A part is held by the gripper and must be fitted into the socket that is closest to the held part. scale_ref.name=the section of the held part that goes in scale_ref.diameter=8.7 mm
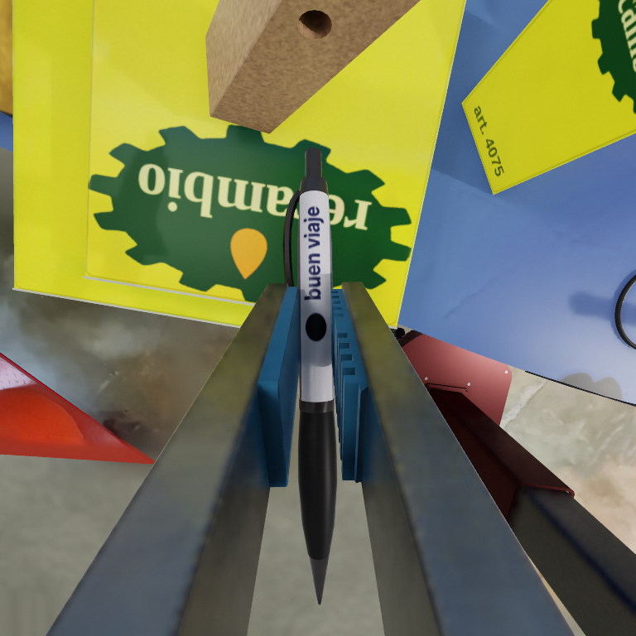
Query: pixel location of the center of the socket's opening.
[314, 25]
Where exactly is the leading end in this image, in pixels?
[313, 153]
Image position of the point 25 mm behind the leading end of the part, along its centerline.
[314, 229]
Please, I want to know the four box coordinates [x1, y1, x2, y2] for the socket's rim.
[297, 10, 331, 39]
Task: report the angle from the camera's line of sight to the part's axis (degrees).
56
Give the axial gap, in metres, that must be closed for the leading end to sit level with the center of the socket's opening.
0.0288 m
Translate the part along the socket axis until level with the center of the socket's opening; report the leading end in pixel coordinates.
[313, 49]
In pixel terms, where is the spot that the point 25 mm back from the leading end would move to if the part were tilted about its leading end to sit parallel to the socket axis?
[313, 233]
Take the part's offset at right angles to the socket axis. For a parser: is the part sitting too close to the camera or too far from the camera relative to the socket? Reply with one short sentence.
It is too far from the camera.
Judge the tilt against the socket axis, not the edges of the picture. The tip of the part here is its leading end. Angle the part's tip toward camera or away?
toward
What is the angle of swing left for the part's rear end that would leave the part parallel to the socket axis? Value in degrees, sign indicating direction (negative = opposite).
1
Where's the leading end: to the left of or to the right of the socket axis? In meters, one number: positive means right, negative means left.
-0.0004
